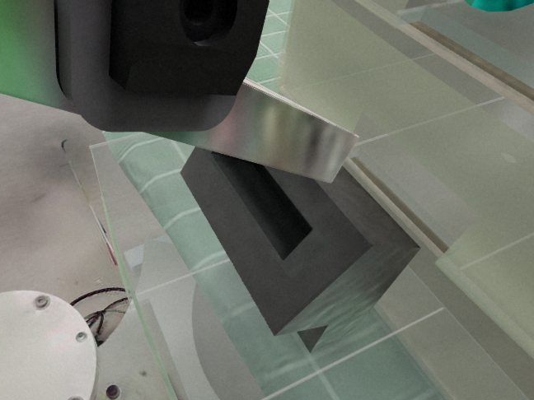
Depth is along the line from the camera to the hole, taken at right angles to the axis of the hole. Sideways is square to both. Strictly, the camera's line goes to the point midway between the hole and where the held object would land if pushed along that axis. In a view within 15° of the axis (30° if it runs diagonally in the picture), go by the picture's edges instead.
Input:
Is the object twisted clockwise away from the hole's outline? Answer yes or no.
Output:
No
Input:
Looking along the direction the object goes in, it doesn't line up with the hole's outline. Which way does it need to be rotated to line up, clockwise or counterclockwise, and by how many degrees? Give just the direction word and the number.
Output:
clockwise 12.7
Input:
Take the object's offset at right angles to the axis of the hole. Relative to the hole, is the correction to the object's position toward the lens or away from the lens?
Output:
Away from the lens
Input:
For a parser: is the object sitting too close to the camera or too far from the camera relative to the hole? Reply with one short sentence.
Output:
It is too close to the camera.
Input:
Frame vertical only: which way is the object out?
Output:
Toward the top
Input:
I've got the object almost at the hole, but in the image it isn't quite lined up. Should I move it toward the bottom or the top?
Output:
bottom
